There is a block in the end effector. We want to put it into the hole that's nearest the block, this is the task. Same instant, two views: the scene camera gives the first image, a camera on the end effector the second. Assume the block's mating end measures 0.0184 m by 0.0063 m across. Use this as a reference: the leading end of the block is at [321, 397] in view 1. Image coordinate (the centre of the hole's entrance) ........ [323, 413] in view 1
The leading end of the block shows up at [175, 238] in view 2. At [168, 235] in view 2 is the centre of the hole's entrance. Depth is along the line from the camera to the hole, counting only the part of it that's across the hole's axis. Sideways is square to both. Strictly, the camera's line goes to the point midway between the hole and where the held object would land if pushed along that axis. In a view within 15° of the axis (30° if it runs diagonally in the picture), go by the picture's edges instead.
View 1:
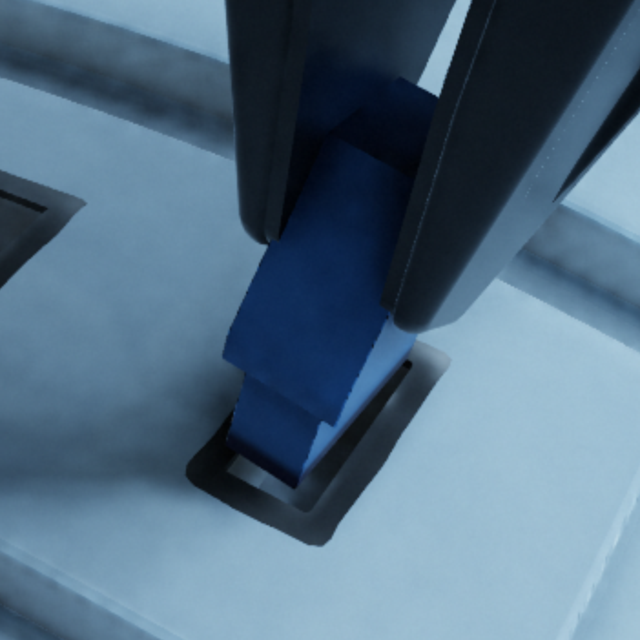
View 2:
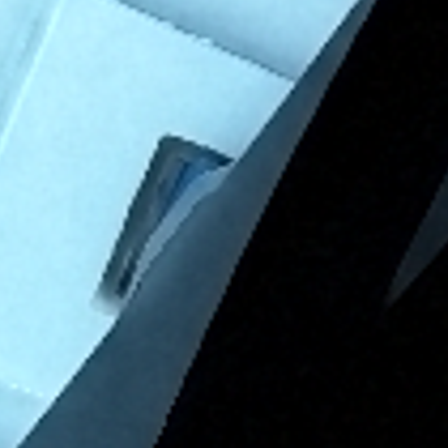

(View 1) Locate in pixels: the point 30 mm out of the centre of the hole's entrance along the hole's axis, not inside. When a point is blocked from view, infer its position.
[392, 100]
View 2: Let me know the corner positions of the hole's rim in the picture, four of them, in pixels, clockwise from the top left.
[171, 154], [222, 175], [165, 314], [113, 295]
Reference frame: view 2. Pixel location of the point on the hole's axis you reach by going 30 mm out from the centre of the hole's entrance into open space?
[259, 285]
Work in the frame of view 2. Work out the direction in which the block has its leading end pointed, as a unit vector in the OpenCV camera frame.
[-0.27, 0.05, 0.96]
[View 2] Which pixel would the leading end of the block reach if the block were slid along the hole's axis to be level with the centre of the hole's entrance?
[171, 236]
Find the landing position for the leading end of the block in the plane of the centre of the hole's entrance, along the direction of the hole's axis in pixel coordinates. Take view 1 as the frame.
[318, 410]
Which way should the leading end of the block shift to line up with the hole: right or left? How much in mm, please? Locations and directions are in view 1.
0 mm
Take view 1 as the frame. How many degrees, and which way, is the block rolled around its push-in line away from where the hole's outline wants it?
3° clockwise.
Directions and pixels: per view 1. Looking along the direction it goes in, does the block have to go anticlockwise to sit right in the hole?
Yes
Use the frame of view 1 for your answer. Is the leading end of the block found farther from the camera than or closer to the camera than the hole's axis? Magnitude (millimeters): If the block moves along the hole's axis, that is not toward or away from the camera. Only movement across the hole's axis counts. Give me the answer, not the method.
0 mm
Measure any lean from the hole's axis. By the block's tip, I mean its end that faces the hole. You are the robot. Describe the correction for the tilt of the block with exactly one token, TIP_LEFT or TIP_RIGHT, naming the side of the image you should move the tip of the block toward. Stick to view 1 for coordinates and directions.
TIP_RIGHT
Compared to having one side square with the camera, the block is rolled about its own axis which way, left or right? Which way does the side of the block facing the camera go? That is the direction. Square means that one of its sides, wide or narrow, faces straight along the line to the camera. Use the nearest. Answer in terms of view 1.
Left
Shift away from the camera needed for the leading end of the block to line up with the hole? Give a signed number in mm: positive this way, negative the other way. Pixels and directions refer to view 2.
0
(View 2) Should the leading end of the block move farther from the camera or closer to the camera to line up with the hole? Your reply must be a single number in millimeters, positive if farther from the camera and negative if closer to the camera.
0
